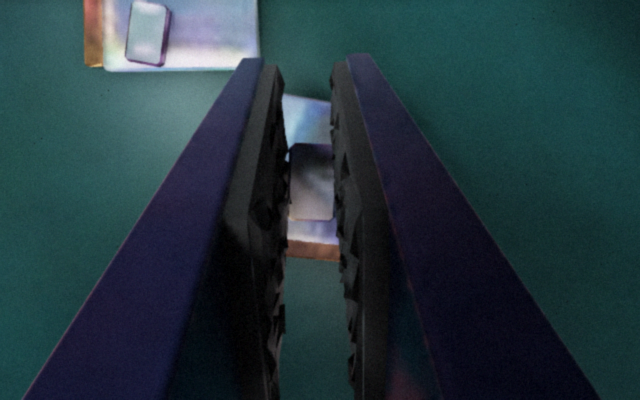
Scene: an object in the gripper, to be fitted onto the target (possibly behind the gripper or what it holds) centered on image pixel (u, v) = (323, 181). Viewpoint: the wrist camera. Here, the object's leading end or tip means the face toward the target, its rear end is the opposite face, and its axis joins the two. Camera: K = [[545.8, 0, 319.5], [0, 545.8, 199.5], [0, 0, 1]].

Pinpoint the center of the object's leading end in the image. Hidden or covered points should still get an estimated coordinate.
(312, 181)

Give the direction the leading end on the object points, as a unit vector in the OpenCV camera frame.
[-0.01, -0.14, 0.99]

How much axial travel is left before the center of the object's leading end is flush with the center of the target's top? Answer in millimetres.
Unclear when looking along the axis: roughly 24 to 38 mm. A side view would settle it.

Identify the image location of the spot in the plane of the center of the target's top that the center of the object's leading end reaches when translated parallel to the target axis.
(313, 168)

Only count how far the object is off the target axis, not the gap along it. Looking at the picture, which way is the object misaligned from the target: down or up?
Up

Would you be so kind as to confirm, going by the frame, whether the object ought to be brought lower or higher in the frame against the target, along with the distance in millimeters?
Lower, 3.0 mm
